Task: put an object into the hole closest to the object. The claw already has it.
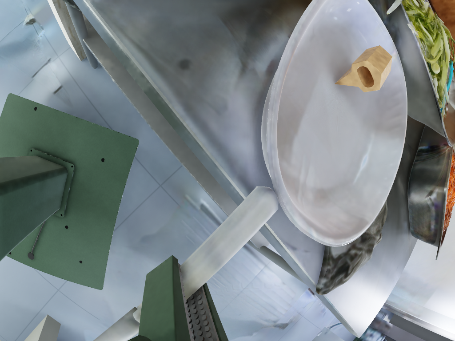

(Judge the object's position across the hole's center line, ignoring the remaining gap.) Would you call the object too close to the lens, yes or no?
No
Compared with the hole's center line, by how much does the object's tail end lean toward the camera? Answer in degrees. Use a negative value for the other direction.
1
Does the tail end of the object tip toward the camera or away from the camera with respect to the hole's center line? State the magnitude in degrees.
toward, 1°
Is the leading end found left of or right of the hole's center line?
right
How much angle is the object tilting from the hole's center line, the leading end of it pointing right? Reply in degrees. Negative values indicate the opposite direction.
-1
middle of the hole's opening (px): (365,76)
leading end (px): (272,192)
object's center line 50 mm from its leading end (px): (218,248)
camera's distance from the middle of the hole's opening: 25.9 cm
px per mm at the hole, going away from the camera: 0.7
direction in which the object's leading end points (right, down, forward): [0.70, -0.66, 0.28]
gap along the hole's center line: 173.9 mm
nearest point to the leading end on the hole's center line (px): (269,188)
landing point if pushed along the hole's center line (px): (367,80)
